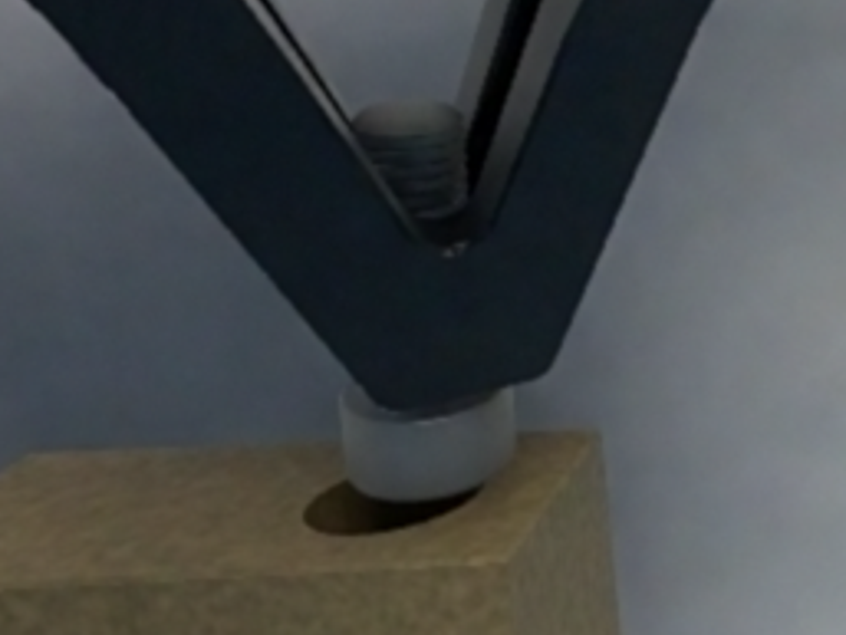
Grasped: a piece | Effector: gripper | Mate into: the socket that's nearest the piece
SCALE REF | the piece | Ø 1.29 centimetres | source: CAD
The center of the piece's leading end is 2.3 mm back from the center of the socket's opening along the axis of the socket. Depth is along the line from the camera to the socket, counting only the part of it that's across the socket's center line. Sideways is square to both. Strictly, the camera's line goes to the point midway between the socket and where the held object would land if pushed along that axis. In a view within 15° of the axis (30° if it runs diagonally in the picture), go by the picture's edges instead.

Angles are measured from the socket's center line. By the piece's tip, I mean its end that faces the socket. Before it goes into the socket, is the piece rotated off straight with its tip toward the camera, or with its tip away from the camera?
It's rotated with its tip away from the camera.
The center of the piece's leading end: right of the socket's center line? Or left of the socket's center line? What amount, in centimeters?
0.30 cm right
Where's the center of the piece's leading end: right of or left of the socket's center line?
Right
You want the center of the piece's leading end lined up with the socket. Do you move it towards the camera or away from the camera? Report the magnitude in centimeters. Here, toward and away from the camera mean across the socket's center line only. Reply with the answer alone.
0.02 cm towards
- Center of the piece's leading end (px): (433, 462)
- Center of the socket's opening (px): (397, 495)
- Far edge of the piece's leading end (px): (428, 425)
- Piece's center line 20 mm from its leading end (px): (418, 257)
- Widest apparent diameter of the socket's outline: 189 px
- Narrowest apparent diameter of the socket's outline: 65 px
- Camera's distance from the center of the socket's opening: 14.6 cm
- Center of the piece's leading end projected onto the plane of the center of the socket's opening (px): (436, 486)
